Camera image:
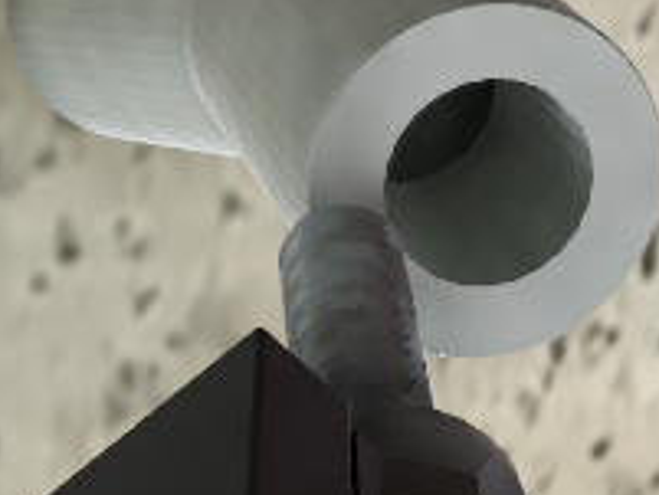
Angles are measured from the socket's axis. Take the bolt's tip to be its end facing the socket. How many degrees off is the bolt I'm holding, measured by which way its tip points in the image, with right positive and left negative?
9°

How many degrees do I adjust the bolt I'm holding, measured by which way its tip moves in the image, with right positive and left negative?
-9°

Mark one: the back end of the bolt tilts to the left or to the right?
left

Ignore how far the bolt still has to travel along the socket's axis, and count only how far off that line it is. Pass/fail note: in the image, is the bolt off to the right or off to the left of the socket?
Off to the left

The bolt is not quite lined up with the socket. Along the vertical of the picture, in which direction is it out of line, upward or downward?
Downward

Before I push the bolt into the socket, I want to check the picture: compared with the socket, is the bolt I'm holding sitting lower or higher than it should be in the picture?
lower

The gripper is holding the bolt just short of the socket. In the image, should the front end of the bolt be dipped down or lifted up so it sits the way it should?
down

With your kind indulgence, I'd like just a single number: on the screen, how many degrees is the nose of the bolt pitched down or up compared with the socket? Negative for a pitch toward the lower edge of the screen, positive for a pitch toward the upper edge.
+9°

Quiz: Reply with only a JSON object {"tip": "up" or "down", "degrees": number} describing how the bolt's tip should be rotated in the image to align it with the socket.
{"tip": "down", "degrees": 9}
